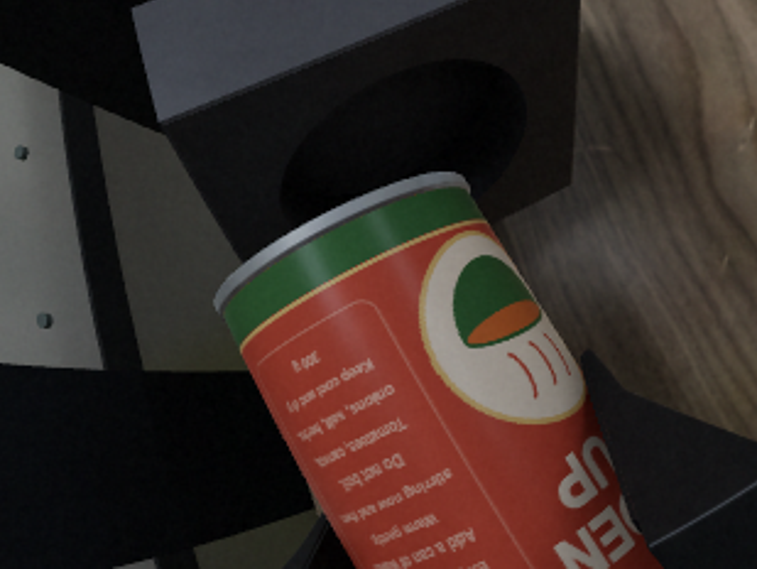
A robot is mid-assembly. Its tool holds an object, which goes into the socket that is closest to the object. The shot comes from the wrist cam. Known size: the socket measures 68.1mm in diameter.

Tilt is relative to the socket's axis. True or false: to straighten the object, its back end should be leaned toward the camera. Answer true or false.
true

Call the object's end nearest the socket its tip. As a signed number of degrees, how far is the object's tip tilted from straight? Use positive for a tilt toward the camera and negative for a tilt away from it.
+18°

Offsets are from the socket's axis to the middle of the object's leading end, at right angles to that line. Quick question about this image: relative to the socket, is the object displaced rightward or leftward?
It's displaced leftward.

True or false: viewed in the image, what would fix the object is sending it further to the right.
True

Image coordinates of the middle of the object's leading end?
(342, 248)

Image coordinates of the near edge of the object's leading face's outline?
(316, 216)

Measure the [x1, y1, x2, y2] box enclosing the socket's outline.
[280, 59, 527, 251]

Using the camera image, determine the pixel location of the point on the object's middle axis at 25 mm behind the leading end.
(392, 338)

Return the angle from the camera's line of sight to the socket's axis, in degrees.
55

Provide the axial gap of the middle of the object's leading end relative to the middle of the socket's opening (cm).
1.30

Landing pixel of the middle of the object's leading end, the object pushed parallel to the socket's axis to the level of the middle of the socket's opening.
(324, 208)
